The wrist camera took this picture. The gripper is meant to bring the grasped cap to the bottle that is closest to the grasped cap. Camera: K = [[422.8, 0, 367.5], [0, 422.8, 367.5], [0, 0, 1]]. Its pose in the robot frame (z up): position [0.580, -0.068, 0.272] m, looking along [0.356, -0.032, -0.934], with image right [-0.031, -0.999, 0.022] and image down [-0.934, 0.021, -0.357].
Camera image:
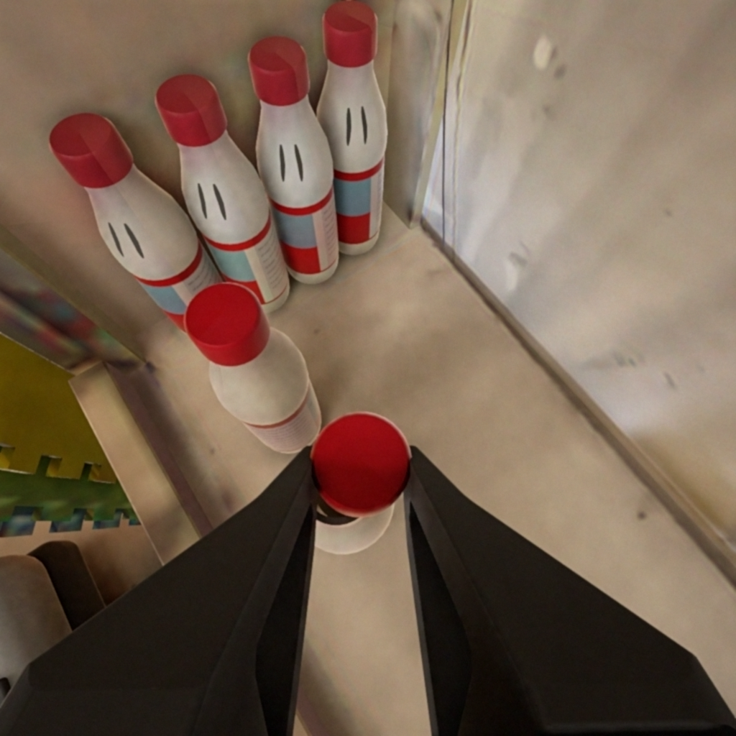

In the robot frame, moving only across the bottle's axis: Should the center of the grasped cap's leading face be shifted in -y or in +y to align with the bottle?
+y
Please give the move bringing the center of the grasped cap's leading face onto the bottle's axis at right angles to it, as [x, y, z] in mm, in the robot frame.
[-3.7, 6.6, 0.0]
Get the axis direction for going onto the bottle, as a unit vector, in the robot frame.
[0.00, 0.00, -1.00]
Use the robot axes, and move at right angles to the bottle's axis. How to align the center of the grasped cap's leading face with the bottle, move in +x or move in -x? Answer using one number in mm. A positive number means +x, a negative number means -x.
-3.7
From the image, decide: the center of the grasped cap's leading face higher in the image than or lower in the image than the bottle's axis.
Higher
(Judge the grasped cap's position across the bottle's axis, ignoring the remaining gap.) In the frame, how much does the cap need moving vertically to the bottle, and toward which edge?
3.9 mm, toward the bottom edge
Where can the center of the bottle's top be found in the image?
[337, 484]
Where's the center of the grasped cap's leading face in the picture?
[360, 467]
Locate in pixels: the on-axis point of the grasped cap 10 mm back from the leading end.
[360, 462]
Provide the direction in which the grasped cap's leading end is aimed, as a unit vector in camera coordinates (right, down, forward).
[-0.02, 0.35, 0.94]
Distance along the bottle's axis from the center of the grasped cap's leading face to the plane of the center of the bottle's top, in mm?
Hard to tell from nearly end-on: roughly 2 to 15 mm. A look from the side would help.
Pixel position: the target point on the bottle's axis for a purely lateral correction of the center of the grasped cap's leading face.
[336, 482]
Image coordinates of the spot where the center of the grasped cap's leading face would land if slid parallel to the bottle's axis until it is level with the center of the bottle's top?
[360, 470]
